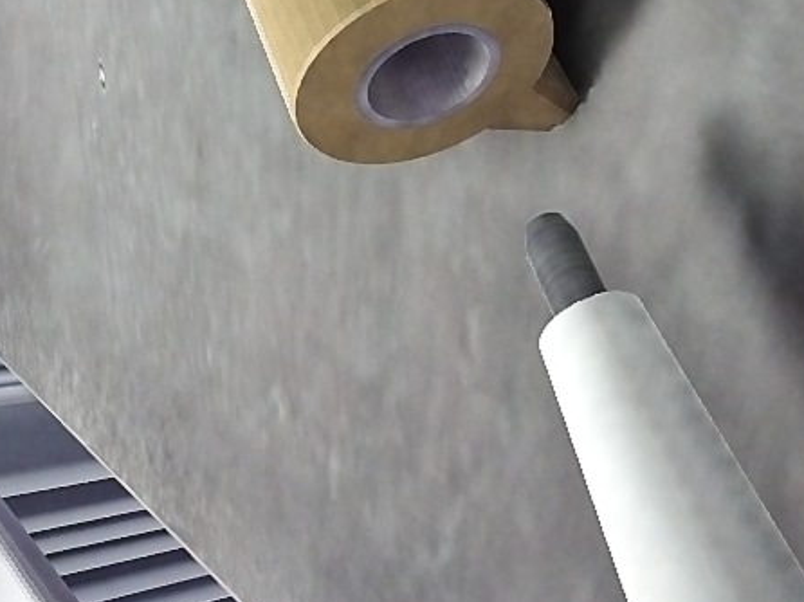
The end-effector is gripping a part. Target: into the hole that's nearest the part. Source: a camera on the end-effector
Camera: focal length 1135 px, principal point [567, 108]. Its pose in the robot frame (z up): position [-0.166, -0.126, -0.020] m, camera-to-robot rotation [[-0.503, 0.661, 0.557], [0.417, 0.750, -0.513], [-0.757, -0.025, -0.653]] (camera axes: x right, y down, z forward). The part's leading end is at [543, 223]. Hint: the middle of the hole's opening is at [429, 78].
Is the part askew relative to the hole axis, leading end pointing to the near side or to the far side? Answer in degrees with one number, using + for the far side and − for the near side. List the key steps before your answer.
If it were straight, the part would be seen about 64° from end-on
It's seen about 58° from end-on
Its tail end leans 64 - 58 = 6° to the near side, so its leading end points to the far side
Answer: 6
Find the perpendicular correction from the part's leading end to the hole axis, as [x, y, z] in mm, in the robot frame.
[-0.6, 0.0, 6.2]
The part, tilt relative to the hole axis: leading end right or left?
right
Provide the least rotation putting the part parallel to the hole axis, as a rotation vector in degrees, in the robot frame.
[-5, 0, -3]
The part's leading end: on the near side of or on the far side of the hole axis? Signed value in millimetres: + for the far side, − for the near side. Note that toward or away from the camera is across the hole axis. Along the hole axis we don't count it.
4.7
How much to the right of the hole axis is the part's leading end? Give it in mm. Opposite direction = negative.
4.1
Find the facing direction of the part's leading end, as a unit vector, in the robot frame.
[0.06, -0.99, -0.09]
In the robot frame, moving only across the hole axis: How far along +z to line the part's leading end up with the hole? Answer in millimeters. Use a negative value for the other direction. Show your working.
Move right ≈ -4.1 mm, along [-0.70, 0.00, -0.72]
Move to the far side ≈ -4.7 mm, along [0.72, 0.00, -0.70]
z: -4.1 × -0.72 + -4.7 × -0.7 = 6.2 mm
Answer: 6.2
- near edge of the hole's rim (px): [411, 42]
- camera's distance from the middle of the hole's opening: 12.8 cm
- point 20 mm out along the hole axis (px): [498, 221]
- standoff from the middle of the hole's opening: 20.2 mm
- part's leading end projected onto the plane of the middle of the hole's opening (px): [472, 83]
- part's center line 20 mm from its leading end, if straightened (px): [626, 388]
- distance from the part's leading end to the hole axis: 6.2 mm
